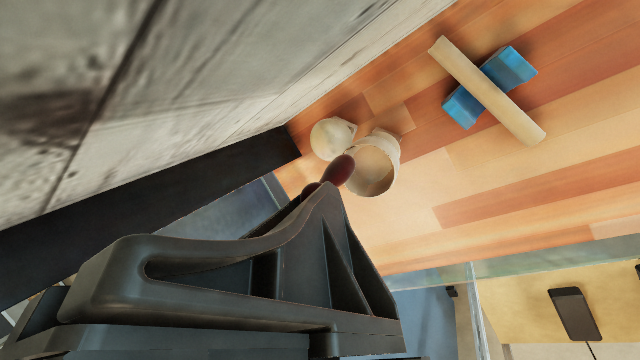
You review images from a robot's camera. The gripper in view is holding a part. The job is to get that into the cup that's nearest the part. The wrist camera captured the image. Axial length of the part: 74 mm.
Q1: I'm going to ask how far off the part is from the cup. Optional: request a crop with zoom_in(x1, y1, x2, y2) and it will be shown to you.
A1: zoom_in(280, 70, 460, 250)
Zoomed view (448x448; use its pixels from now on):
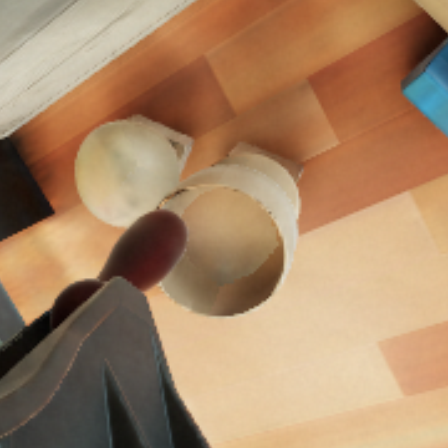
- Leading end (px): [163, 233]
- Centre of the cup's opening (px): [212, 254]
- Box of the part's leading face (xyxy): [138, 208, 189, 257]
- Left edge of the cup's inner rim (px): [146, 244]
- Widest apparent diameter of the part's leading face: 53 px
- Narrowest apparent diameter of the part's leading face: 48 px
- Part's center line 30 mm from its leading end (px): [134, 266]
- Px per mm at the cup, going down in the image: 2.9
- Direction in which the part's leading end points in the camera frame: [0.37, -0.37, 0.85]
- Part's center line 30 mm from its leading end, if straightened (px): [131, 267]
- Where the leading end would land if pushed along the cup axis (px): [164, 232]
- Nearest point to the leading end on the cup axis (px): [211, 255]
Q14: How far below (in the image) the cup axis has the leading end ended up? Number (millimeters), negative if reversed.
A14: -5.1
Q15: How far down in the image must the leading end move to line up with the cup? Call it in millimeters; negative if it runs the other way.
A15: 5.1
